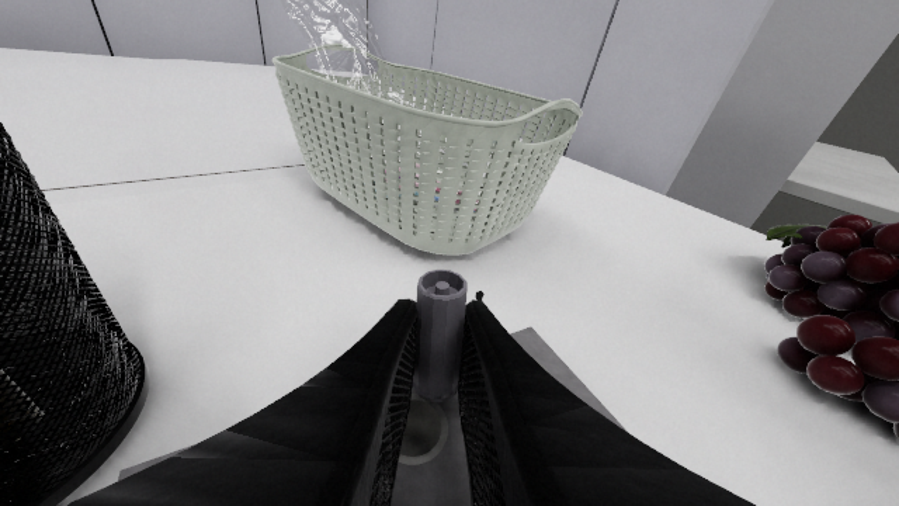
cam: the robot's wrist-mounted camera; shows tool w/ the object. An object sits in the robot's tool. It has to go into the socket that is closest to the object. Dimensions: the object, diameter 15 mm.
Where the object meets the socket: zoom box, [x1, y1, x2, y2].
[290, 236, 560, 506]
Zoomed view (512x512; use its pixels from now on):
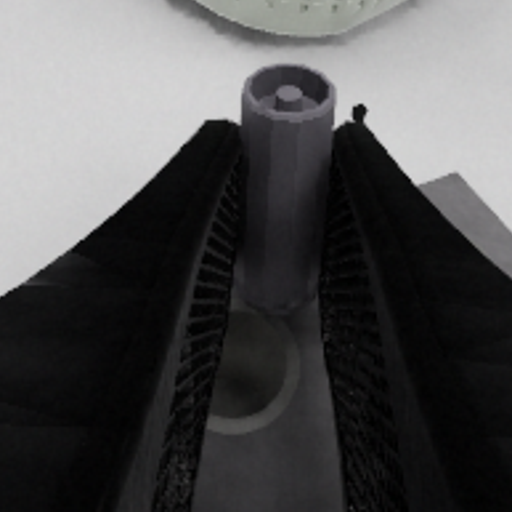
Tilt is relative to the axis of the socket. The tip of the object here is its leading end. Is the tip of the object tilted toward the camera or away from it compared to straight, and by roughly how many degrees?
Toward the camera, 3°
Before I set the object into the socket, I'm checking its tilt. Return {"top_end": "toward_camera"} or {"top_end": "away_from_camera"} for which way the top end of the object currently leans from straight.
{"top_end": "away_from_camera"}
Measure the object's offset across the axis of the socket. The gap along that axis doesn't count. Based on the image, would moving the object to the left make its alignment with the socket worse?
No
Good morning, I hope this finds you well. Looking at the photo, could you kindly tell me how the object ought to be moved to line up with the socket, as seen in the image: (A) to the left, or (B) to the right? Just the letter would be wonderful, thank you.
A
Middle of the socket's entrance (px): (234, 360)
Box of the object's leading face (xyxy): [230, 236, 323, 315]
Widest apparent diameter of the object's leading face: 93 px
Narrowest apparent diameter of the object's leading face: 79 px
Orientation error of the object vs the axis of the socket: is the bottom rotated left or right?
Right
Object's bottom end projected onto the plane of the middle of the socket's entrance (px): (270, 307)
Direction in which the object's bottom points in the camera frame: [-0.06, 0.86, 0.50]
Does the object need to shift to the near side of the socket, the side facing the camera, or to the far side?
near
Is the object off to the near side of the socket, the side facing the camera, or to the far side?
far
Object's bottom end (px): (277, 273)
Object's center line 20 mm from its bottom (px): (283, 181)
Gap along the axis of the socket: 9.5 mm
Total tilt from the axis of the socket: 6 degrees
